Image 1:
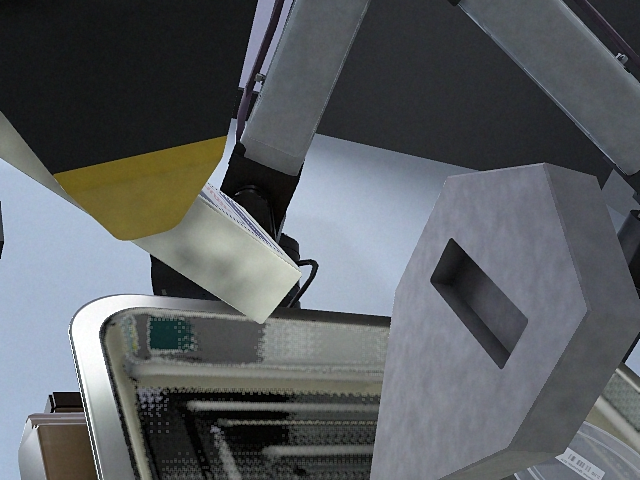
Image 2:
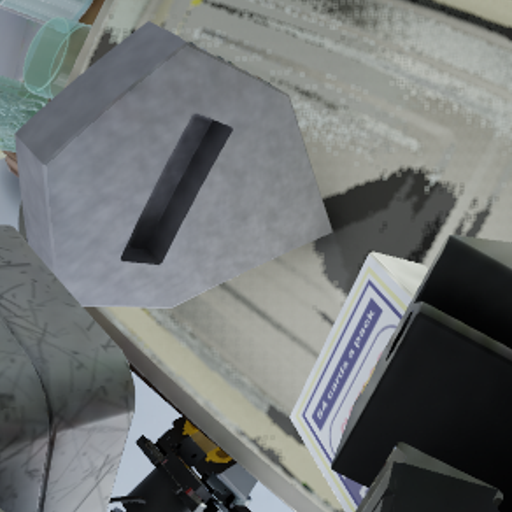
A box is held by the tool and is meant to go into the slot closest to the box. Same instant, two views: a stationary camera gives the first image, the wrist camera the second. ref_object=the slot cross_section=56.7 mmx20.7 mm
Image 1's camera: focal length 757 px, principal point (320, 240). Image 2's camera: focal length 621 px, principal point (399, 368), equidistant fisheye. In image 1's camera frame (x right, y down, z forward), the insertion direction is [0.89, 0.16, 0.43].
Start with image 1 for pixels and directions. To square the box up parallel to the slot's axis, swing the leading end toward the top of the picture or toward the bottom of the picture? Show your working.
Leading end at (253, 262)
20 mm back along its center line: (204, 228)
If it were straight, that would be at (191, 252)
The difference has a component of 25.4 px toward the top of the picture
At about 3.36 px/mm, that's 25.4 / 3.36 = 7.6 mm
Its tail end leans asin(7.6 / 20) = 22° that way, so its leading end points toward the bottom of the picture
So: up
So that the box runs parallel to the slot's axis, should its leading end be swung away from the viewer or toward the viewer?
toward
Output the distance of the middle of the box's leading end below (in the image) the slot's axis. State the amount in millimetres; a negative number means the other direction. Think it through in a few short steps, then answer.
Leading end at (253, 262), slot at (474, 298)
Gap along the axis ≈ 86.2 mm
Pushed straight in, it lands at (474, 298)
Its miss has a component of 0.5 px toward the top of the picture
Scale that way ≈ 2.78 px/mm
Offset = 0.5 / 2.78 = 0.2 mm
So: -0.2
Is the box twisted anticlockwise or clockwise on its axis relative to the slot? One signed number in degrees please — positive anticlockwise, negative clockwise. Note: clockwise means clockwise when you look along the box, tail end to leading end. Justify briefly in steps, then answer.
Across its leading end, its midline runs from (233, 286) to (272, 238)
Matched to the slot, that would run from (232, 283) to (273, 240)
So it's rolled about 9° anticlockwise
So: 9
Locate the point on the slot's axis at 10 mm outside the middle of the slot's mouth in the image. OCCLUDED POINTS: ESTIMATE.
(451, 295)
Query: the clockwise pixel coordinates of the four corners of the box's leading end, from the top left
(245, 208), (305, 274), (262, 327), (210, 252)
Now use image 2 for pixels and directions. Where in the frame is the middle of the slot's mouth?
(175, 193)
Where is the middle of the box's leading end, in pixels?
(352, 342)
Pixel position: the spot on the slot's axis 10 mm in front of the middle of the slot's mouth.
(191, 207)
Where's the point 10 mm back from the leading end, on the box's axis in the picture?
(369, 364)
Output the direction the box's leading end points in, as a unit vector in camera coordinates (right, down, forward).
[-0.49, -0.60, 0.64]
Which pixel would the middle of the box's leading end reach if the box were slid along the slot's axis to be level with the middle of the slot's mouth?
(174, 193)
